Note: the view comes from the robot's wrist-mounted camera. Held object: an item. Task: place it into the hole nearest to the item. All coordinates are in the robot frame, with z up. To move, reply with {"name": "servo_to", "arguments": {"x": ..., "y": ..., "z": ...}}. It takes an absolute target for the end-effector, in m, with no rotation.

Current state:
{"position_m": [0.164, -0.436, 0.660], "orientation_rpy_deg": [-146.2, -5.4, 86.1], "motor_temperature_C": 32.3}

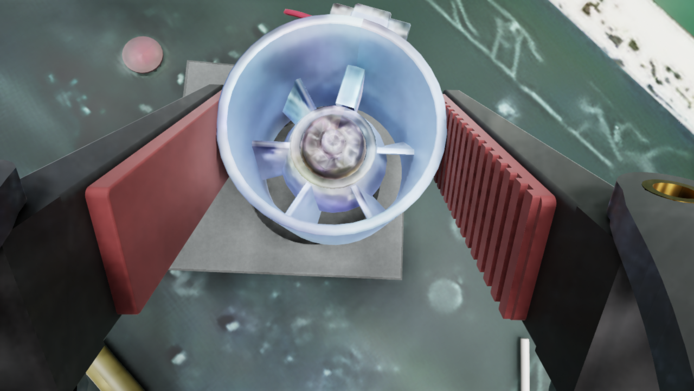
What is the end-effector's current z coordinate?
0.660 m
